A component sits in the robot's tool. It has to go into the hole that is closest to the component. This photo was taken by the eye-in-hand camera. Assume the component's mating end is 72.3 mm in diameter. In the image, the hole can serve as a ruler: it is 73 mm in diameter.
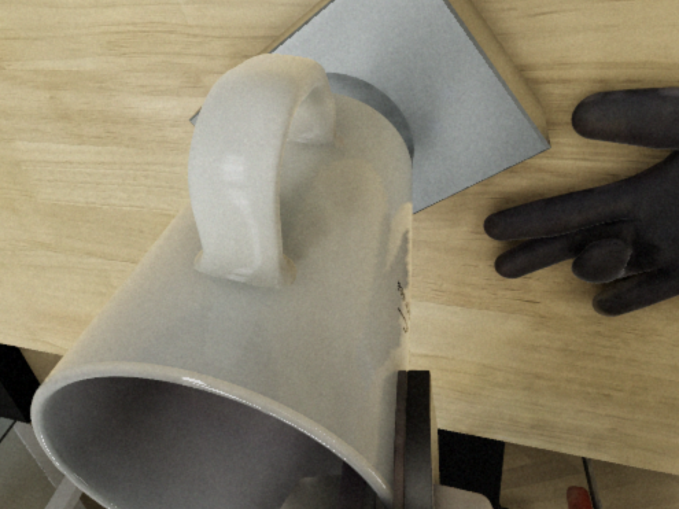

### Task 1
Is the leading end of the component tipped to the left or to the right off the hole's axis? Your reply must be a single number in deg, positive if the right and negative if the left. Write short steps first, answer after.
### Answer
Leading end at (326, 167)
50 mm back along its center line: (295, 250)
If it were straight, that would be at (291, 247)
The difference has a component of 4.6 px to the right
At about 3.03 px/mm, that's 4.6 / 3.03 = 1.5 mm
Its back end leans asin(1.5 / 50) = 2° that way, so its leading end points to the left
Answer: -2

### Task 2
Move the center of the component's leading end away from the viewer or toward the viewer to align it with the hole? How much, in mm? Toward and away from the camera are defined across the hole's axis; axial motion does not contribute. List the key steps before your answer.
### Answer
Leading end at (326, 167), hole at (332, 148)
Gap along the axis ≈ 27.8 mm
Pushed straight in, it lands at (340, 133)
Its miss has a component of 16.4 px toward the viewer
Scale that way ≈ 1.89 px/mm
Offset = 16.4 / 1.89 = 8.7 mm
Answer: Away, 8.7 mm

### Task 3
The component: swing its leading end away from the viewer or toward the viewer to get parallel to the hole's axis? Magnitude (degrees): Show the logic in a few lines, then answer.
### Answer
If it were straight, the component would be seen about 35° from end-on
It's seen about 36° from end-on
Its back end leans 36 - 35 = 1° away from the viewer, so its leading end points toward the viewer
Answer: Away, 1°

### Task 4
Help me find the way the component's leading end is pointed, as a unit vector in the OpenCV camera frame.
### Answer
[0.24, -0.59, 0.77]
